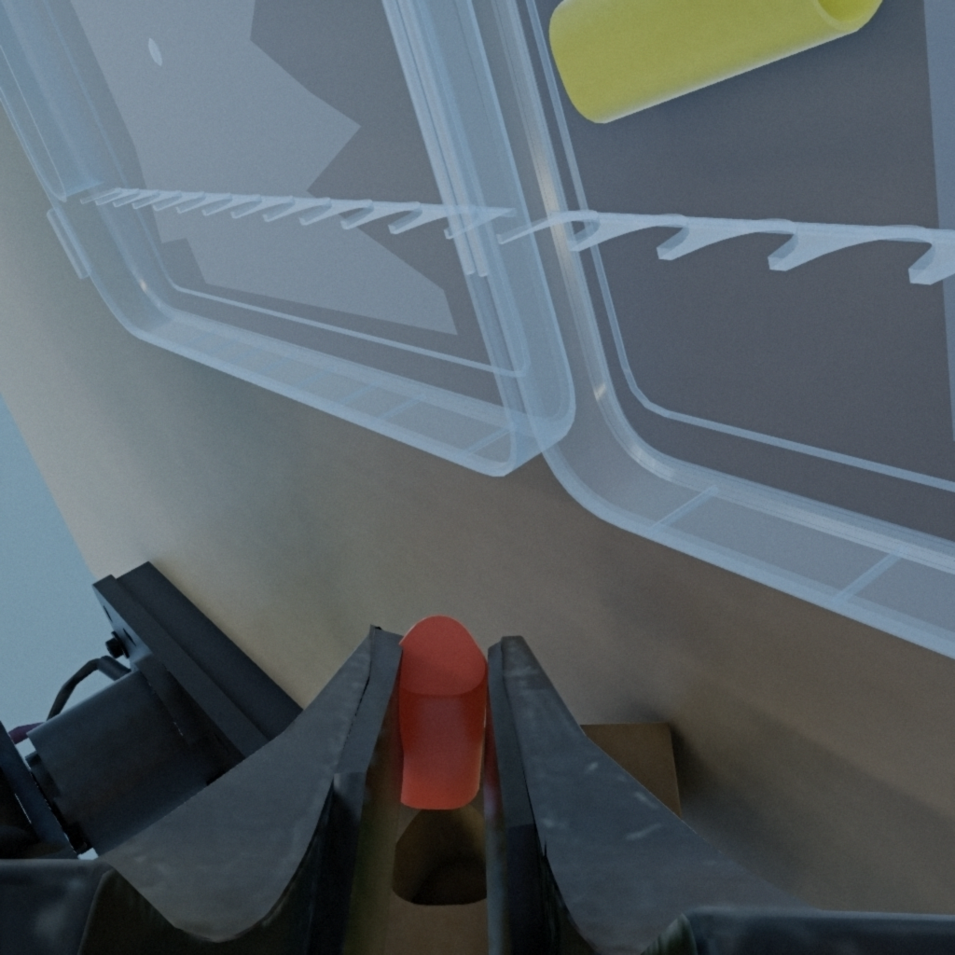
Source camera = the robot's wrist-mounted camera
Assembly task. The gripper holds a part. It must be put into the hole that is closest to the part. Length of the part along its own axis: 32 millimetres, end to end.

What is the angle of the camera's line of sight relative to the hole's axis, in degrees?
29°

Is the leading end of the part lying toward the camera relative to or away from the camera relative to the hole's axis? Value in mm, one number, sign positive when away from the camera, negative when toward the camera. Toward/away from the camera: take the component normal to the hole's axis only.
3.8

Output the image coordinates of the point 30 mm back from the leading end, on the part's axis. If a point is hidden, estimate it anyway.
[438, 667]

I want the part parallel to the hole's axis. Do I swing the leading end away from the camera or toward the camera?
toward

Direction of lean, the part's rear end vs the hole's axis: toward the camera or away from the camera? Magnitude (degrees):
toward, 8°

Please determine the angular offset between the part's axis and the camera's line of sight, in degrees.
25°

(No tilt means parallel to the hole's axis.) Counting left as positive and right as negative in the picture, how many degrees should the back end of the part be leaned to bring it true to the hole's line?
5°

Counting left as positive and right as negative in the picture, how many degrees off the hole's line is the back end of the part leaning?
-5°

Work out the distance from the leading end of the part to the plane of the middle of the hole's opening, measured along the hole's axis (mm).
16.6 mm

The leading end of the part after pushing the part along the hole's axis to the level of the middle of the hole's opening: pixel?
[445, 832]

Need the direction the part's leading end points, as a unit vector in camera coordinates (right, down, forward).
[-0.04, 0.64, 0.77]
